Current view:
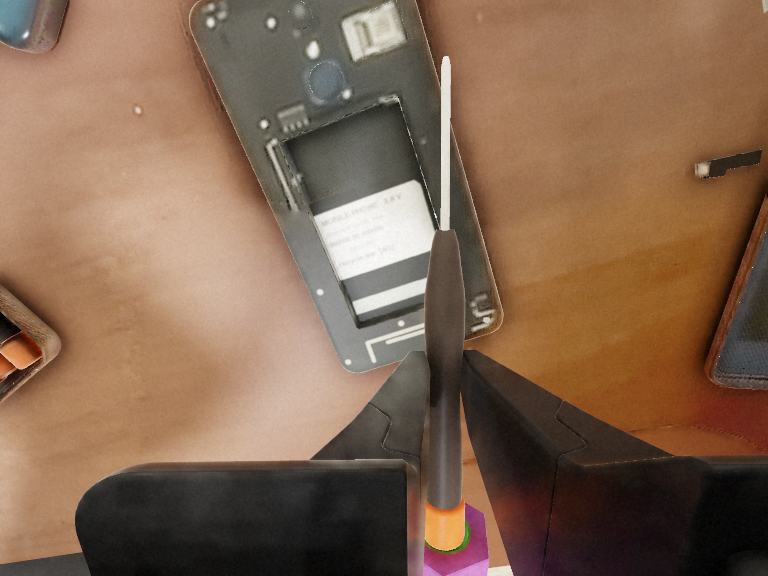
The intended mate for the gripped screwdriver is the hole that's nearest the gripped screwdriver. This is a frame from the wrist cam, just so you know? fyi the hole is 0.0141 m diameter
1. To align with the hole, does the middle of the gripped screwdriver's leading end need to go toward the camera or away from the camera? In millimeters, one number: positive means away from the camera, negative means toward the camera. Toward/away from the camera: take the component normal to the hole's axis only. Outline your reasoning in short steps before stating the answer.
Leading end at (443, 535), hole at (443, 528)
Gap along the axis ≈ 2.1 mm
Pushed straight in, it lands at (442, 541)
Its miss has a component of 12.9 px toward the camera
Scale that way ≈ 3.11 px/mm
Offset = 12.9 / 3.11 = 4.1 mm
Final answer: +4.1

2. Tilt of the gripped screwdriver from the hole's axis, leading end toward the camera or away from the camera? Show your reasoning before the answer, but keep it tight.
If it were straight, the gripped screwdriver would be seen about 40° from end-on
It's seen about 47° from end-on
Its back end leans 47 - 40 = 7° away from the camera, so its leading end points toward the camera
Final answer: toward

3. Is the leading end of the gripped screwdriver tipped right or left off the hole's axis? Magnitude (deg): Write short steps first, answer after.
Leading end at (443, 535)
50 mm back along its center line: (444, 367)
If it were straight, that would be at (460, 380)
The difference has a component of 18.2 px left
At about 4.16 px/mm, that's 18.2 / 4.16 = 4.4 mm
Its back end leans asin(4.4 / 50) = 5° that way, so its leading end points right
Final answer: right, 5 deg

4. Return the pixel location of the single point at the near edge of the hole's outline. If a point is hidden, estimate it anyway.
(440, 551)

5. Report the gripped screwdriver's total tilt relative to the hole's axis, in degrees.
9 deg
